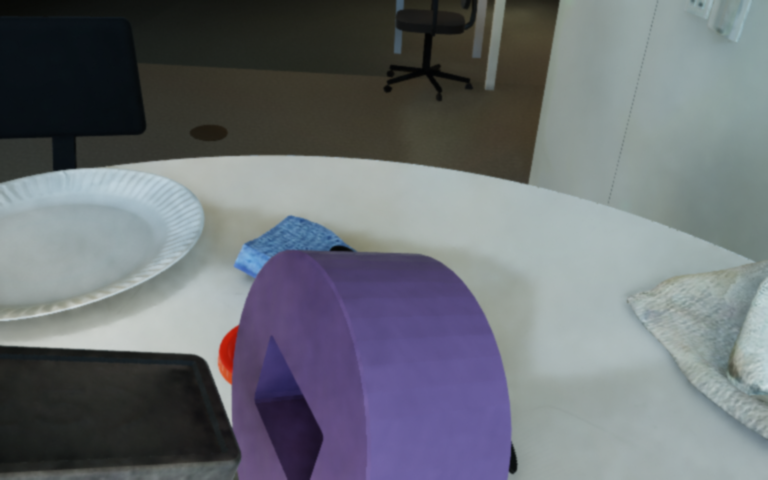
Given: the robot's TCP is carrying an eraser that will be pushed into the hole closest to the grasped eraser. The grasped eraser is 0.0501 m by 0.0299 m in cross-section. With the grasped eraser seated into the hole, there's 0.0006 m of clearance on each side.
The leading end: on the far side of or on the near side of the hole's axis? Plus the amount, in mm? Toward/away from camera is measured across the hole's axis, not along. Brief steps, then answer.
Leading end at (210, 438), hole at (284, 415)
Gap along the axis ≈ 24.7 mm
Pushed straight in, it lands at (282, 429)
Its miss has a component of 3.1 px to the far side
Scale that way ≈ 1.15 px/mm
Offset = 3.1 / 1.15 = 2.7 mm
Answer: Far side, 2.7 mm
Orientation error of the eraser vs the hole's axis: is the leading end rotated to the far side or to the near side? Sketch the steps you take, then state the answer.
If it were straight, the eraser would be seen about 73° from end-on
It's seen about 68° from end-on
Its back end leans 73 - 68 = 5° to the near side, so its leading end points to the far side
Answer: Far side
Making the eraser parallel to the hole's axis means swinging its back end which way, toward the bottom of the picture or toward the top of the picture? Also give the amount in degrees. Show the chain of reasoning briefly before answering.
Leading end at (210, 438)
50 mm back along its center line: (36, 444)
If it were straight, that would be at (33, 460)
The difference has a component of 16.1 px toward the top of the picture
At about 3.76 px/mm, that's 16.1 / 3.76 = 4.3 mm
Its back end leans asin(4.3 / 50) = 5° that way, so its leading end points toward the bottom of the picture
Answer: Down, 5°
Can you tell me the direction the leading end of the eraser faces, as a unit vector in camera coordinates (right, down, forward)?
[0.81, 0.14, 0.58]
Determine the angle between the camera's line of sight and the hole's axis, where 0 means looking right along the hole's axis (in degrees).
67°
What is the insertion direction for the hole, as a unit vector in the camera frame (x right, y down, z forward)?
[0.85, 0.04, 0.52]
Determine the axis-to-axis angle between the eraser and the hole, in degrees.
7°
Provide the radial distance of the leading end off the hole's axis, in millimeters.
5.1 mm
